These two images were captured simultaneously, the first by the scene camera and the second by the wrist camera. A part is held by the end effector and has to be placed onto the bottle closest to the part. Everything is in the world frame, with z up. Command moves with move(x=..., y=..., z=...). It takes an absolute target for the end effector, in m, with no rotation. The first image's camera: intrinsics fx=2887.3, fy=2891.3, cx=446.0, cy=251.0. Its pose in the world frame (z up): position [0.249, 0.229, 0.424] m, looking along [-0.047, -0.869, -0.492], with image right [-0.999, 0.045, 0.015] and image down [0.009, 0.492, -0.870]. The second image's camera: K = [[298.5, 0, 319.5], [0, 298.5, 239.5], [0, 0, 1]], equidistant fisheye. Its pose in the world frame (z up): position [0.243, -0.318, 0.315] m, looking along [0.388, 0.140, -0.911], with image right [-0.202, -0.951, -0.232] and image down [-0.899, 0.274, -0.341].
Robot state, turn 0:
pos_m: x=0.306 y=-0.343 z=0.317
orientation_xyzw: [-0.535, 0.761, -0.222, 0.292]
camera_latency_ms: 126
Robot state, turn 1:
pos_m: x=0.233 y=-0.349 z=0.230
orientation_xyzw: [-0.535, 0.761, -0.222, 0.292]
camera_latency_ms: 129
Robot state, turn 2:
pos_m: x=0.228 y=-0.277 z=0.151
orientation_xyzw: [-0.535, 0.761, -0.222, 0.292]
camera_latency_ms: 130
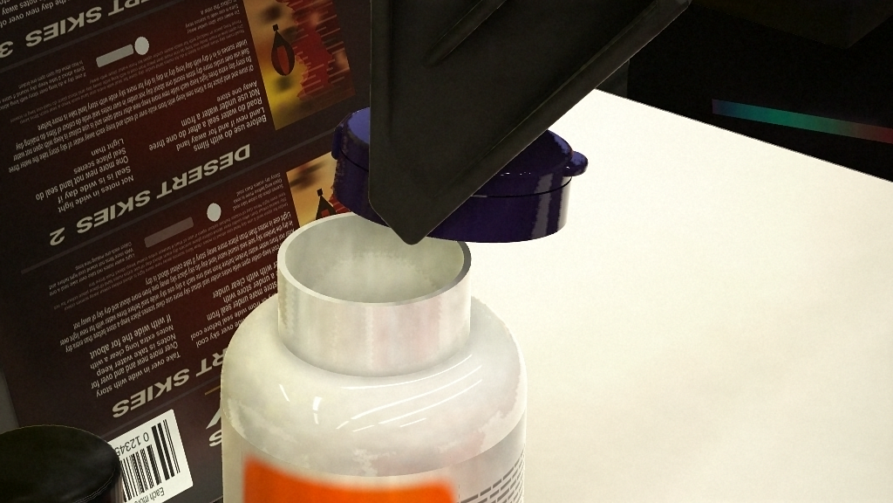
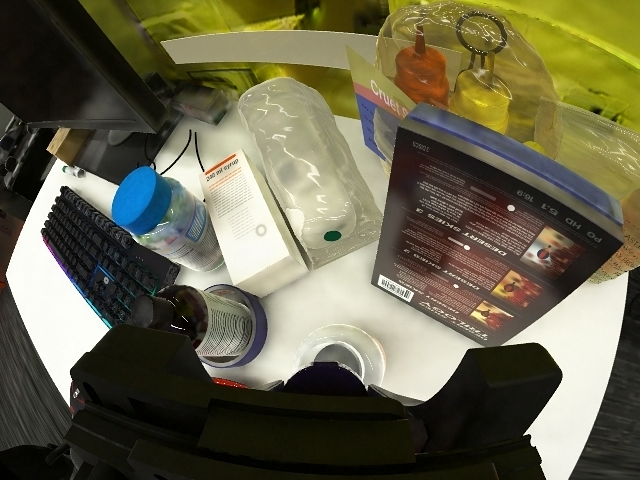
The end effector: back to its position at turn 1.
move(x=0.233, y=-0.349, z=0.230)
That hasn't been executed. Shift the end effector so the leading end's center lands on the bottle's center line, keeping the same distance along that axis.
move(x=0.243, y=-0.280, z=0.151)
